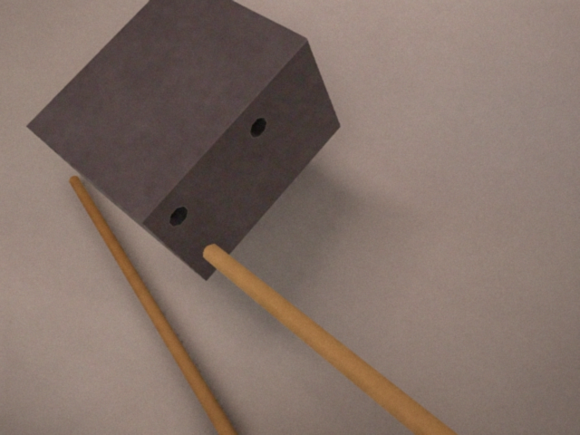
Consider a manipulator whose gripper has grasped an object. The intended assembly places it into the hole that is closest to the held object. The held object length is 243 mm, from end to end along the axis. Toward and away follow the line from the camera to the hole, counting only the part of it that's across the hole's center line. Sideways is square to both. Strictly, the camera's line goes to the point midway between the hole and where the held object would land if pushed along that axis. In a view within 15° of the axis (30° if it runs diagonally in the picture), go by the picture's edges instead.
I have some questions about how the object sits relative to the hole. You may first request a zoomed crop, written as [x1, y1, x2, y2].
[130, 180, 280, 330]
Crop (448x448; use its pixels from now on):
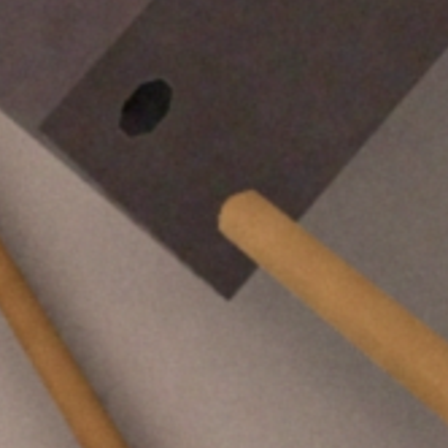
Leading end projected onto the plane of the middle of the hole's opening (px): (135, 128)
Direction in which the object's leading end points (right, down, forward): [-0.72, -0.51, 0.47]
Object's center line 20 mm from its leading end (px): (393, 338)
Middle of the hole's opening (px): (146, 108)
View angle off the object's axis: 58°

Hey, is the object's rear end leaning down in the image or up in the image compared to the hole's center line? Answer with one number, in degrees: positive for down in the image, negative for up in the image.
0
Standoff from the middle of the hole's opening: 13.4 mm

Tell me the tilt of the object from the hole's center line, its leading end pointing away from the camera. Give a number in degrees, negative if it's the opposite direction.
-1

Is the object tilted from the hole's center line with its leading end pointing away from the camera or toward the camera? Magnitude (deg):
Toward, 1°
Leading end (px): (232, 207)
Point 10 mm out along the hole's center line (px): (218, 165)
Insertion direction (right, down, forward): [-0.71, -0.50, 0.49]
